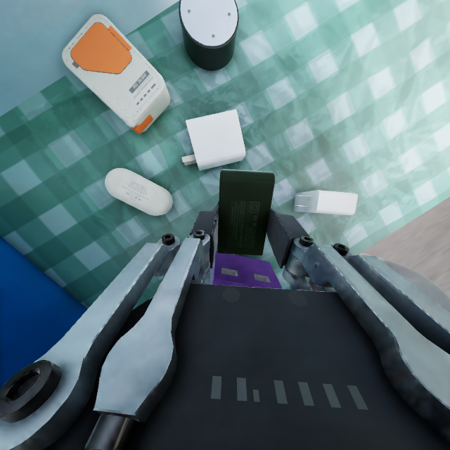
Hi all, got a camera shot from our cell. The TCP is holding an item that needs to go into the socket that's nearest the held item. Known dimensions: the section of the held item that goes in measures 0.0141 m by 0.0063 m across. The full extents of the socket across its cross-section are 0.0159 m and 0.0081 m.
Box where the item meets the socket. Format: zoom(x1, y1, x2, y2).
zoom(190, 190, 300, 300)
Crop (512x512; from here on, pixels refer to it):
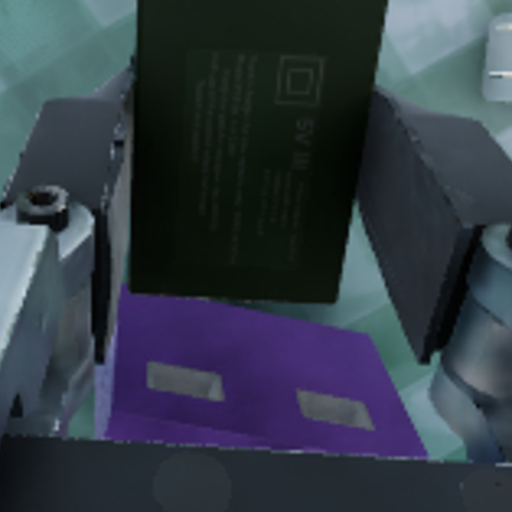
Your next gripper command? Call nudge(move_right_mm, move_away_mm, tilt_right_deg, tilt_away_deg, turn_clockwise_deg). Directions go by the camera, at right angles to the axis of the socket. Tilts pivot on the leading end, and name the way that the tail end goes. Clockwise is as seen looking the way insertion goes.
nudge(-0.1, -1.2, 12, 2, -3)
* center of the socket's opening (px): (185, 380)
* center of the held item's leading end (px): (216, 293)
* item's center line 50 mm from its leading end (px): (236, 72)
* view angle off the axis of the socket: 51°
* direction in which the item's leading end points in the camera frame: [-0.05, 0.93, 0.37]
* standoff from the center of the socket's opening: 24.3 mm
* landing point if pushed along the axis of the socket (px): (186, 377)
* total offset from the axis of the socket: 1.2 mm
